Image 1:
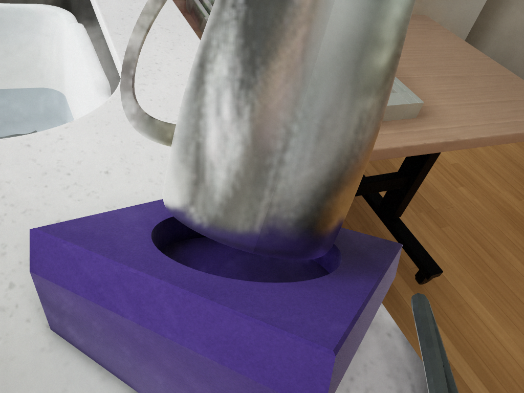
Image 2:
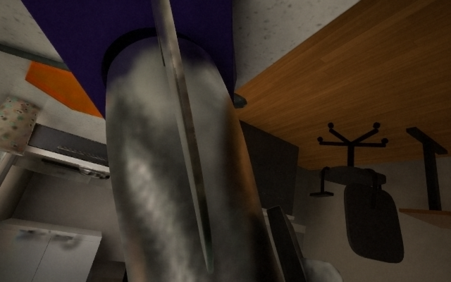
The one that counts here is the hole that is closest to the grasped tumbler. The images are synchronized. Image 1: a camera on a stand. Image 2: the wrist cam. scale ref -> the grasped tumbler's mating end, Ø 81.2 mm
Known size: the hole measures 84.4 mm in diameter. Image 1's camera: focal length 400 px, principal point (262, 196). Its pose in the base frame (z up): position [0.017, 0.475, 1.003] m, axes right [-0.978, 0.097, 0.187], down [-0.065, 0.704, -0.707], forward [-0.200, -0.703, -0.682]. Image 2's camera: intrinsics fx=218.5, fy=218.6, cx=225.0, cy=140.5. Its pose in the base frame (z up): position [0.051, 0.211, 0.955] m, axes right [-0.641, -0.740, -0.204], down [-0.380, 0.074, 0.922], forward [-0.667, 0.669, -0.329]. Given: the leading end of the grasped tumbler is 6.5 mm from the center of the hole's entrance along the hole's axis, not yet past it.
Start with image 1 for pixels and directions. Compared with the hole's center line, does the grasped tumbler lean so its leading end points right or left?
Left
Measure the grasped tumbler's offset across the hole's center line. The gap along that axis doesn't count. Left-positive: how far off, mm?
1.6 mm
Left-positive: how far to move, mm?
-1.6 mm
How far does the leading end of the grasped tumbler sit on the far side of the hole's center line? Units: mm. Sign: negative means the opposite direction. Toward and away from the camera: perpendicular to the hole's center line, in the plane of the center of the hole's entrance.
5.8
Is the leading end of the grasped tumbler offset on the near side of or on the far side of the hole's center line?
Far side
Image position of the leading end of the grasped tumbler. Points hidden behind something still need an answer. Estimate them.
(247, 221)
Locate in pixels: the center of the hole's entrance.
(248, 239)
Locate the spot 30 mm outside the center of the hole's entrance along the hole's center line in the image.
(257, 174)
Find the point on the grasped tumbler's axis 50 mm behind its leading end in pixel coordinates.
(280, 115)
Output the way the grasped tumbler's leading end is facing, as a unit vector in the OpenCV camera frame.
[-0.30, 0.93, 0.24]
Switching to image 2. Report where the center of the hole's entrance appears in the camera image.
(161, 82)
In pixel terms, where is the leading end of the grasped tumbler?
(166, 81)
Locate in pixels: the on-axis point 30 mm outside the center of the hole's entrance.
(163, 107)
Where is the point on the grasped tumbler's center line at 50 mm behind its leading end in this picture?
(177, 136)
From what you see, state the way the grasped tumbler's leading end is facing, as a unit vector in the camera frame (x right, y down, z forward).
[-0.28, -0.84, 0.47]
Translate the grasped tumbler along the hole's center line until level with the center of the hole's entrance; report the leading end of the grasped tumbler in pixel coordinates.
(165, 76)
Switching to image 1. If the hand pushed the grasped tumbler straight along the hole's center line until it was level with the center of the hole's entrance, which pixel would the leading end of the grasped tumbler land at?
(245, 234)
